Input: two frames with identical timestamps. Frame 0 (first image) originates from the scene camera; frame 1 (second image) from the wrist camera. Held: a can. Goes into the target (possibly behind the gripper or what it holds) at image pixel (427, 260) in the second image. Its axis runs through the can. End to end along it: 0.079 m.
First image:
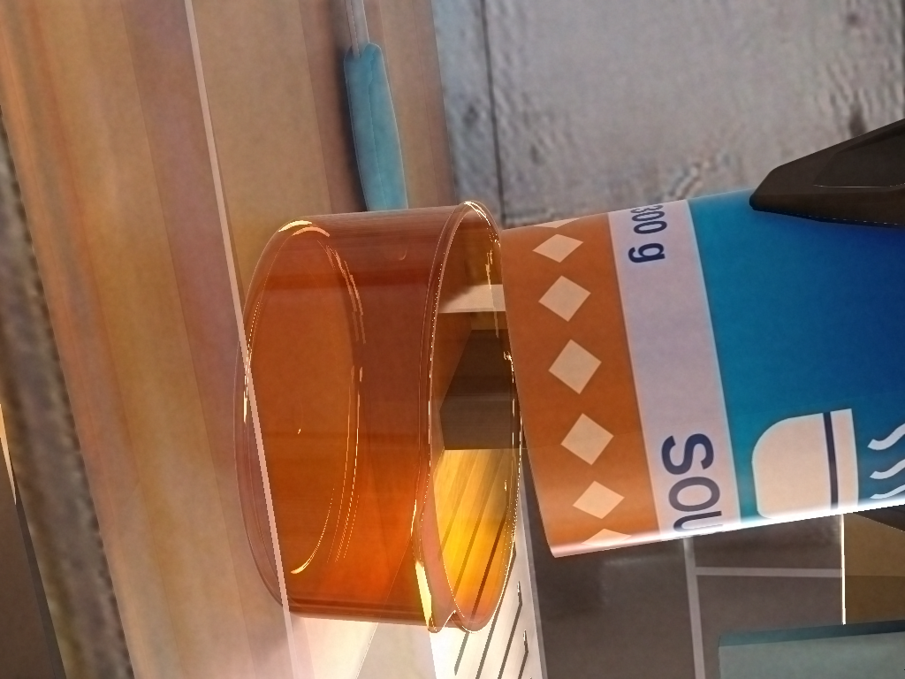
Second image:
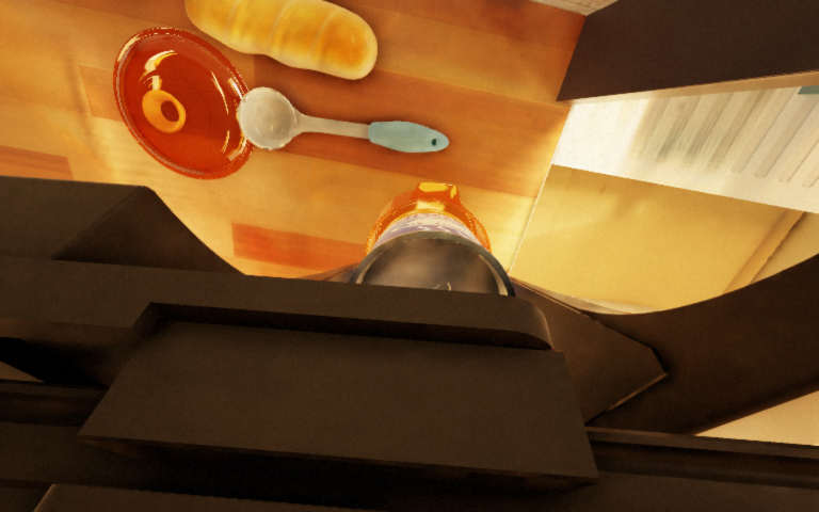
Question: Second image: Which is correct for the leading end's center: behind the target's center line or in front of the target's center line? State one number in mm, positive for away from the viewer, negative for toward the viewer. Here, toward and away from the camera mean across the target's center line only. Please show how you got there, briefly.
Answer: The second image: leading end at x=426, y=259, target at x=427, y=260
The first image: leading end at x=528, y=393, target at x=480, y=415
Let g be the gap along the axis, d the offset away from the second image's camera, and s the offset to the right in the second image
s ≈ -0.6 mm
In the second image it looks -0.7 mm out along the axis: 0.47 g + 0.88 d = -0.7
In the first image it looks 9.4 mm out along the axis: 0.98 g - 0.15 d + 0.16 s = 9.4
Solving: g = 8.8 mm, d = -5.5 mm
=> -5.5
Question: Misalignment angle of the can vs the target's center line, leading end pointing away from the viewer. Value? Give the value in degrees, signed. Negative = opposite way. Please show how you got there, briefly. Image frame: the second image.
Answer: Leading end at x=426, y=259
30 mm back along its center line: x=427, y=275
If it were straight, that would be at x=428, y=285
The difference has a component of 9.6 px toward the viewer
At about 1.57 px/mm, that's 9.6 / 1.57 = 6.1 mm
Its rear end leans asin(6.1 / 30) = 12° that way, so its leading end points away from the viewer
=> +12
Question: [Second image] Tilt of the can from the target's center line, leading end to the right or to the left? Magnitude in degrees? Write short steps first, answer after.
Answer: Leading end at x=426, y=259
30 mm back along its center line: x=427, y=275
If it were straight, that would be at x=428, y=285
The difference has a component of 0.6 px to the left
At about 1.84 px/mm, that's 0.6 / 1.84 = 0.3 mm
Its rear end leans asin(0.3 / 30) = 1° that way, so its leading end points to the right
=> right, 1°
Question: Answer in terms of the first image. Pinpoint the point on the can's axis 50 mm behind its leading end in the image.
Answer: x=781, y=352
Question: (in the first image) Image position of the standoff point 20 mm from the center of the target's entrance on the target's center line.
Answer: x=581, y=415
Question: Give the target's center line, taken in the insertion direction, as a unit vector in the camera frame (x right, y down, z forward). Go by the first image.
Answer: [-0.97, 0.01, 0.23]
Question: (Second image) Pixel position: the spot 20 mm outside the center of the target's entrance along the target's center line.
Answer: x=429, y=276
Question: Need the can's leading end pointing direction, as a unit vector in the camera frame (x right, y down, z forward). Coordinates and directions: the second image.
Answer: [0.04, -0.27, 0.96]
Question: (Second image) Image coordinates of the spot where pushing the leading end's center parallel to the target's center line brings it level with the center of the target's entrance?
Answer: x=426, y=253
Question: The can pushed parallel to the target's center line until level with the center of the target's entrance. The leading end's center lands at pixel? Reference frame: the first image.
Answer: x=484, y=393
